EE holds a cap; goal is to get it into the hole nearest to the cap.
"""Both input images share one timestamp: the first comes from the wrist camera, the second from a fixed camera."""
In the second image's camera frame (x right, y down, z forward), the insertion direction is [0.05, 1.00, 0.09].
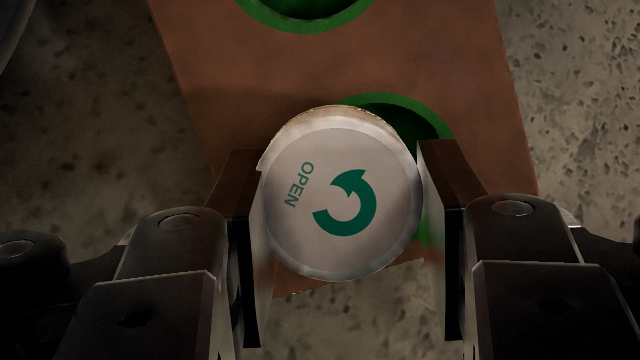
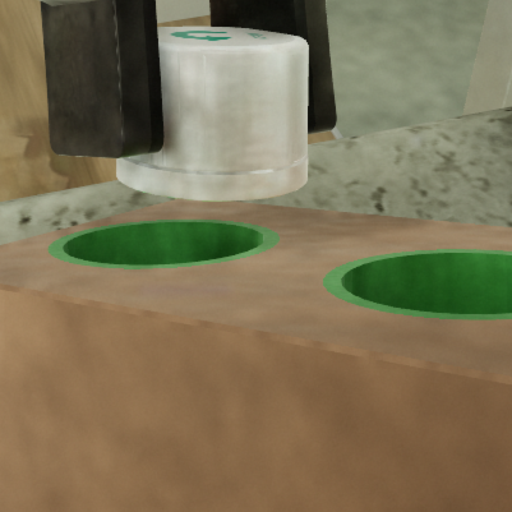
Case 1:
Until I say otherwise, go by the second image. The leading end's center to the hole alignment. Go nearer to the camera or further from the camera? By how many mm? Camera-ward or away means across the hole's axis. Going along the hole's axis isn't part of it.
nearer, 3 mm
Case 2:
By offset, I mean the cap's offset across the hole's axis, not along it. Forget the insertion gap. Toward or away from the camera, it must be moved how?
Toward the camera
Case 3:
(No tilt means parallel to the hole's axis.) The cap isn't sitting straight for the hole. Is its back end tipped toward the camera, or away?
Toward
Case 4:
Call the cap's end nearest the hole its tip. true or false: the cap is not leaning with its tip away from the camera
false
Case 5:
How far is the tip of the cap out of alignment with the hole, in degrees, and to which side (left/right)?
4 degrees, left
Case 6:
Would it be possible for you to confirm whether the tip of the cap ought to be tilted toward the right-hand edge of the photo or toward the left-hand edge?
It ought to be tilted toward the right-hand edge.
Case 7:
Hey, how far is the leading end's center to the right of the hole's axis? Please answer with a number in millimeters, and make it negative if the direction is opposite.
+8
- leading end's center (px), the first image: (336,177)
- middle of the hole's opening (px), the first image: (376,173)
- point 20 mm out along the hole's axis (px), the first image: (381,202)
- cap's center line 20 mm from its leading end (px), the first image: (335,197)
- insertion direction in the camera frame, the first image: [0.04, -0.28, 0.96]
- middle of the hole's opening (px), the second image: (163,241)
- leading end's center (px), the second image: (211,176)
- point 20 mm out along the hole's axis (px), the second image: (158,116)
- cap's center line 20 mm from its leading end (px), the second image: (215,54)
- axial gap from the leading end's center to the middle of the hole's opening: 10 mm
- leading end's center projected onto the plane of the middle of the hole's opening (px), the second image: (214,235)
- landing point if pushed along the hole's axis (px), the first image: (337,165)
